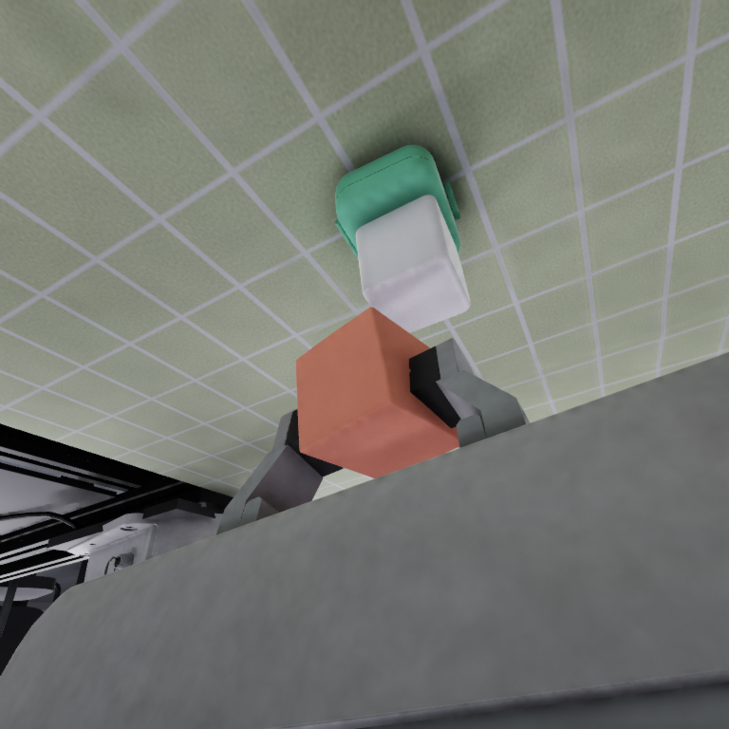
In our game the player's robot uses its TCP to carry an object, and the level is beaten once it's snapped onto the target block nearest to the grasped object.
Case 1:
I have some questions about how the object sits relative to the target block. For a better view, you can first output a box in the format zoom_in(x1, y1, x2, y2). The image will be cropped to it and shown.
zoom_in(230, 160, 560, 490)
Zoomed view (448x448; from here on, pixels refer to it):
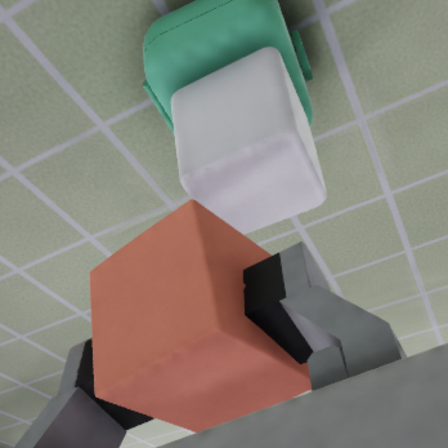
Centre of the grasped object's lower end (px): [188, 268]
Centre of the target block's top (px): [255, 193]
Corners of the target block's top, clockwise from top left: [172, 180], [296, 127], [331, 204], [222, 245]
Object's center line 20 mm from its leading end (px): [198, 336]
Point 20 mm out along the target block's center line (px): [268, 252]
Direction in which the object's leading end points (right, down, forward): [-0.10, -0.78, 0.62]
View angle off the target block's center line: 49°
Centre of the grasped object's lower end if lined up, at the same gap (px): [269, 260]
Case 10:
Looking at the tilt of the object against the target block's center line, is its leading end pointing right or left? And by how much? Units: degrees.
1° left
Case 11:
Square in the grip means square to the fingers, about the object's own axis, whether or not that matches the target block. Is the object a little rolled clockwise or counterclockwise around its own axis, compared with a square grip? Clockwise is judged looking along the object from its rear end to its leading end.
Counterclockwise
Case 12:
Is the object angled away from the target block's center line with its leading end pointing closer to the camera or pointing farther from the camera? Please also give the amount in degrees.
4° farther
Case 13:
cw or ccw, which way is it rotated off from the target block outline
ccw
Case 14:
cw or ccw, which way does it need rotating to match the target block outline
cw
